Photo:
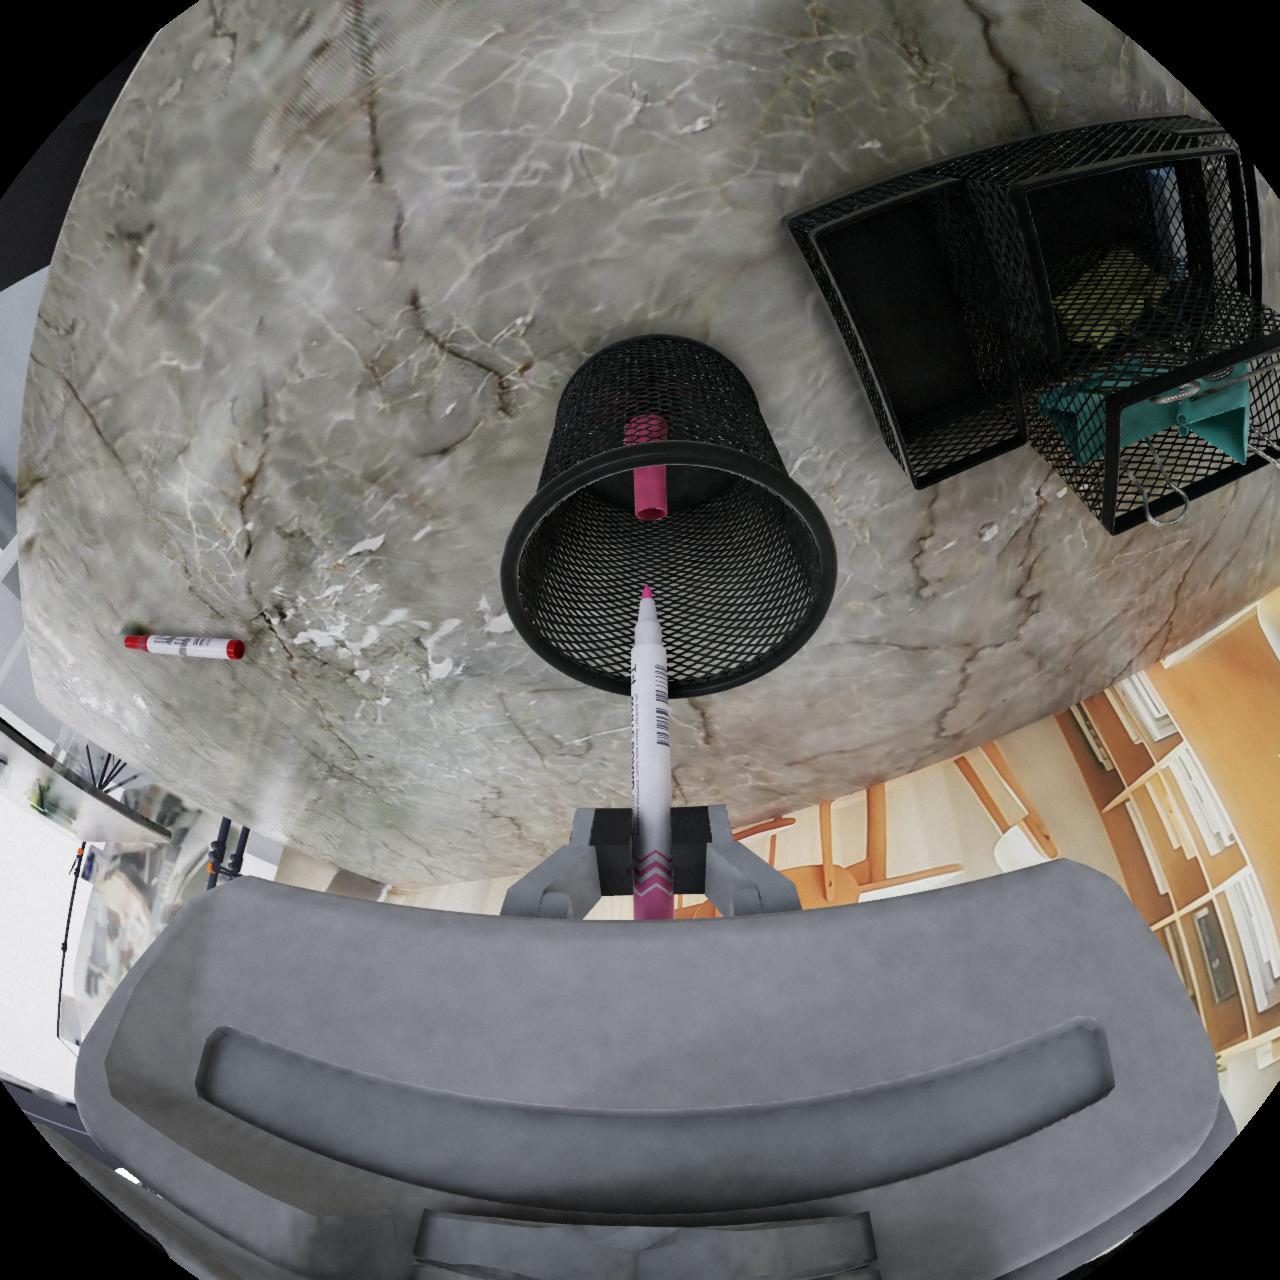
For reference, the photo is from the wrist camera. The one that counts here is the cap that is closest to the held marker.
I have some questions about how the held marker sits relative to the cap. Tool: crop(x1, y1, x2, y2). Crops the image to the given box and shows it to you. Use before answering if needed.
crop(520, 470, 740, 690)
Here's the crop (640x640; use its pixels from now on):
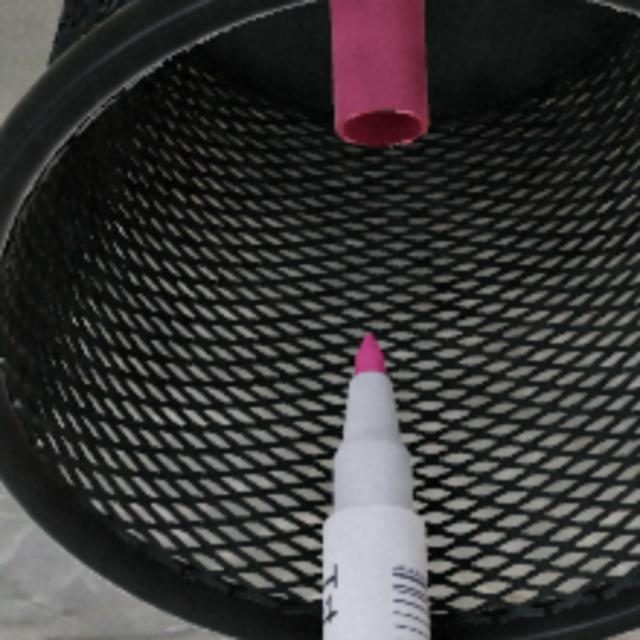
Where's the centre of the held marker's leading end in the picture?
(369, 336)
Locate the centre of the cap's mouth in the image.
(382, 128)
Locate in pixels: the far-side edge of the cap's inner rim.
(382, 144)
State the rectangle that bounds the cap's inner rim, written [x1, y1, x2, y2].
[341, 111, 422, 144]
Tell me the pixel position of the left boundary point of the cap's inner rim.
(341, 129)
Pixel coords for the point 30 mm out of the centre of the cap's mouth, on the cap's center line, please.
(391, 380)
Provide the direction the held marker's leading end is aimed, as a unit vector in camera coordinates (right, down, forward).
[-0.01, -0.88, 0.47]
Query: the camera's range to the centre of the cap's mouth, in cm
17.9 cm
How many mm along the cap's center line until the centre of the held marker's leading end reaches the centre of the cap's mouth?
23 mm
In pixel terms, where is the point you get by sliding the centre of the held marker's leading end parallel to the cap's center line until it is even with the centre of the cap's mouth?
(363, 146)
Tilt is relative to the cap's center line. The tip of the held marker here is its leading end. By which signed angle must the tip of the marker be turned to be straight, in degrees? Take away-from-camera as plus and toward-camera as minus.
-17°
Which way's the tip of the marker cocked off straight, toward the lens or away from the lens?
Away
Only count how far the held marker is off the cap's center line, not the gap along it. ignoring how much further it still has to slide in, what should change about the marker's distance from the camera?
make it closer
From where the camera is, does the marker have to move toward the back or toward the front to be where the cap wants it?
front
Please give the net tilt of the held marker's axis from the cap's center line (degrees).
17 degrees
